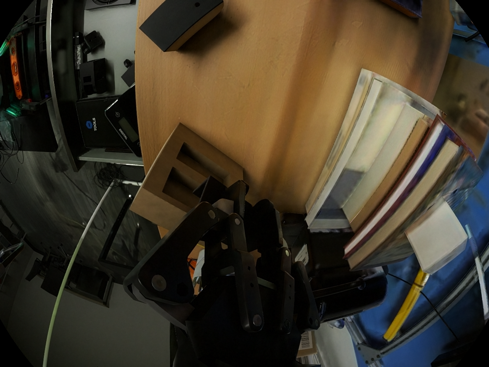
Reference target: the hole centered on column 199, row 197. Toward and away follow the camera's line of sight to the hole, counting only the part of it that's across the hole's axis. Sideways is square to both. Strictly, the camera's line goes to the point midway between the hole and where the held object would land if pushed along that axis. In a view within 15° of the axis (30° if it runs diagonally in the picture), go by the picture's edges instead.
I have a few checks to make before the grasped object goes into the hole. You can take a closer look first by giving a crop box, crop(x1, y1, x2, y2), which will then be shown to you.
crop(130, 110, 330, 310)
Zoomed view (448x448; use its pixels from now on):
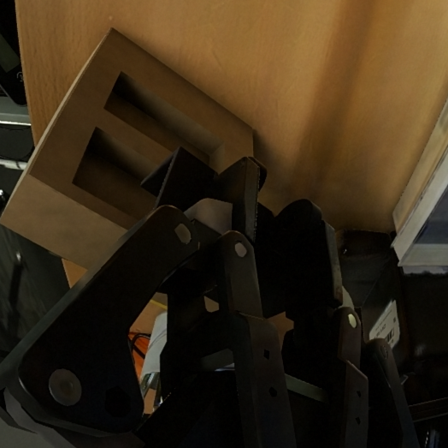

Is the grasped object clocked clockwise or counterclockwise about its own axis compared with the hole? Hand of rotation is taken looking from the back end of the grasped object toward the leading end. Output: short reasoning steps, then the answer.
Across its leading end, its midline runs from [128, 211] to [261, 291]
Matched to the hole, that would run from [126, 217] to [262, 286]
So it's rolled about 5° clockwise
So: Clockwise

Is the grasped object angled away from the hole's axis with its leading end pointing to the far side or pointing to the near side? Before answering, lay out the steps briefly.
Leading end at [199, 255]
50 mm back along its center line: [278, 207]
If it were straight, that would be at [279, 195]
The difference has a component of 7.3 px to the near side
At about 1.29 px/mm, that's 7.3 / 1.29 = 5.7 mm
Its back end leans asin(5.7 / 50) = 7° that way, so its leading end points to the far side
So: Far side

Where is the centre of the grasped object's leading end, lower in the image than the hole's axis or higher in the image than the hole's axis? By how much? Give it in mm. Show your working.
Leading end at [199, 255], hole at [156, 195]
Gap along the axis ≈ 4.5 mm
Pushed straight in, it lands at [193, 260]
Its miss has a component of 73.4 px toward the bottom of the picture
Scale that way ≈ 2.18 px/mm
Offset = 73.4 / 2.18 = 33.7 mm
So: Lower, 33.7 mm

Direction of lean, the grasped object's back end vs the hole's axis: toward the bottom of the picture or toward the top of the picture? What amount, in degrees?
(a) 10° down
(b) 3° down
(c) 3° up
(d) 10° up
b

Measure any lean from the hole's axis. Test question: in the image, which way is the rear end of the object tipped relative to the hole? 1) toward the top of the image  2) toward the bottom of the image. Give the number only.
2
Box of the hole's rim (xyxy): [71, 125, 222, 264]
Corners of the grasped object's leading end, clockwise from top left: [141, 181], [265, 261], [257, 324], [114, 246]
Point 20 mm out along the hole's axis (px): [181, 171]
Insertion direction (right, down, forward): [-0.68, 0.57, 0.46]
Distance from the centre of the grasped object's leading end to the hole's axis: 35.0 mm
